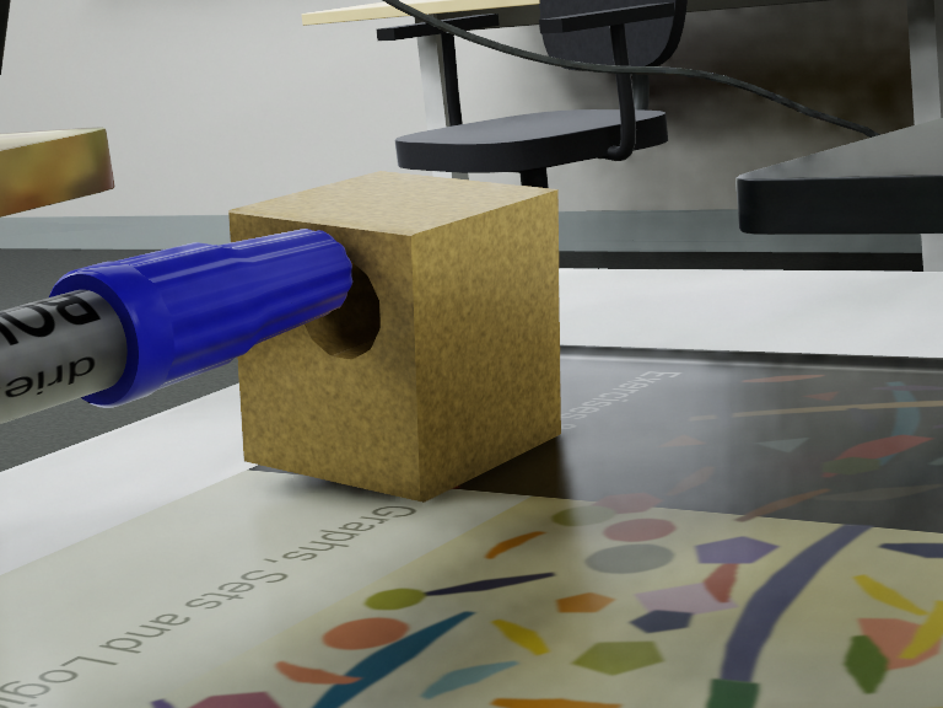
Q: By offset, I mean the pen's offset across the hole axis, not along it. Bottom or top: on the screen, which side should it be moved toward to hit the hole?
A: bottom
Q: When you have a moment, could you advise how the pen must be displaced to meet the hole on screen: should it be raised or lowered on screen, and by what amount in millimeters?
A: Lowered, 6 mm
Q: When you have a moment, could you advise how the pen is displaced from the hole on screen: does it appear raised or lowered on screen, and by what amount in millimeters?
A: Raised, 6 mm
